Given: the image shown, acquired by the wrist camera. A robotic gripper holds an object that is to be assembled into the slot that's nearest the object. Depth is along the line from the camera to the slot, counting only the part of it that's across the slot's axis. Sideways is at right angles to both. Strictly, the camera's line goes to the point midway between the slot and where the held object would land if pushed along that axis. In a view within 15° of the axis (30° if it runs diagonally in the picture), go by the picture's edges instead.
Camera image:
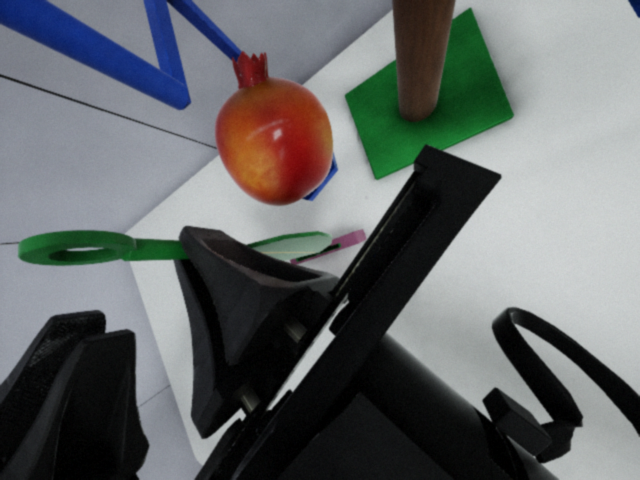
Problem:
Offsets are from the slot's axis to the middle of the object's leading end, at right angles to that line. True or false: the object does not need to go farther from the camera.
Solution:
False
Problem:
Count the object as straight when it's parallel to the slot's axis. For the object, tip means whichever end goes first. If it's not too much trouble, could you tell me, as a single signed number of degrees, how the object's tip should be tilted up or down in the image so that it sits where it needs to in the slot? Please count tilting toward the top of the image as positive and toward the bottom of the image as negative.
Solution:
+9°
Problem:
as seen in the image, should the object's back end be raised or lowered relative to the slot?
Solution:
it should be lowered.
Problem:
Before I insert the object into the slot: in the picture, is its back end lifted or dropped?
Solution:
Lifted
